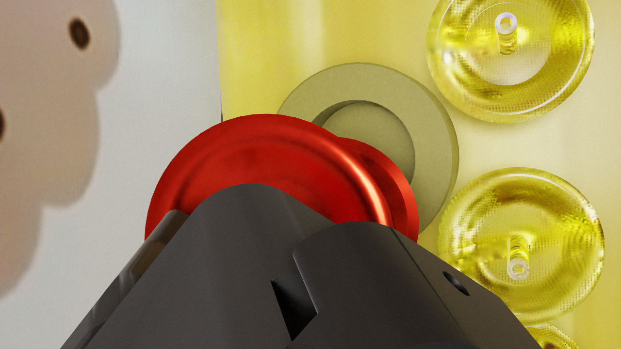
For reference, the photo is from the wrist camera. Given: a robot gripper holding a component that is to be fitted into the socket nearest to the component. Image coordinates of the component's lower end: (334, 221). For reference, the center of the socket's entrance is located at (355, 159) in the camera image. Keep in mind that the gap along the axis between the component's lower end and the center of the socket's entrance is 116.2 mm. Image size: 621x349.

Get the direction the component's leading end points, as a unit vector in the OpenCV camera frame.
[0.29, -0.03, 0.96]
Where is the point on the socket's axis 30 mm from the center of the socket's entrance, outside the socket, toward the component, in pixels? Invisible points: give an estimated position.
(341, 161)
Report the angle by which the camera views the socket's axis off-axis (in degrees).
14
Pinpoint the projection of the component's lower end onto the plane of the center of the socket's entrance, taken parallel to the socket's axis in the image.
(390, 194)
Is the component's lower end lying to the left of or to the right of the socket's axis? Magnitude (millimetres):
20 mm right
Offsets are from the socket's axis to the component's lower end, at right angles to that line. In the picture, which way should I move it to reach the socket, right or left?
left
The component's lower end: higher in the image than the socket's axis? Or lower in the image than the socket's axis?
lower
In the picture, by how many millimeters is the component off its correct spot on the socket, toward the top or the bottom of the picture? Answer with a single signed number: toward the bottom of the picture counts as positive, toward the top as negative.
+19 mm
